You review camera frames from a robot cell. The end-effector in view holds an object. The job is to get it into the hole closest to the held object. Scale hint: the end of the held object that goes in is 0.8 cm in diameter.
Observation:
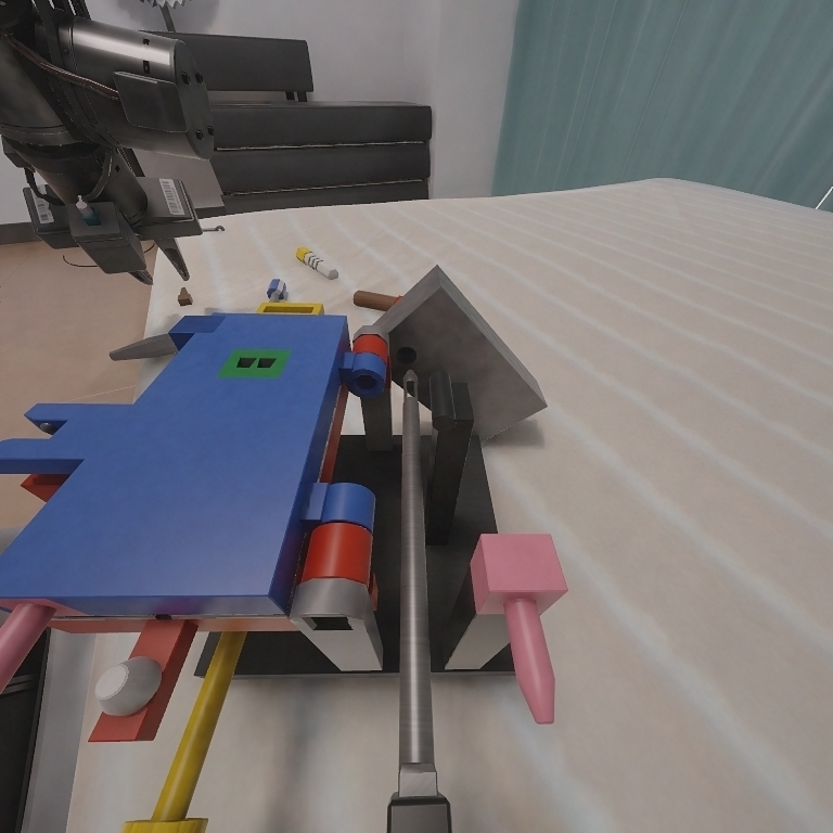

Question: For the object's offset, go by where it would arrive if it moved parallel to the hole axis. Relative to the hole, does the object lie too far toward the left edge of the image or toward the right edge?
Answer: It lies too far toward the right edge.
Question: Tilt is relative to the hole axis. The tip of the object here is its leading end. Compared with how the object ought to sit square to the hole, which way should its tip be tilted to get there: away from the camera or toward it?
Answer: Toward it
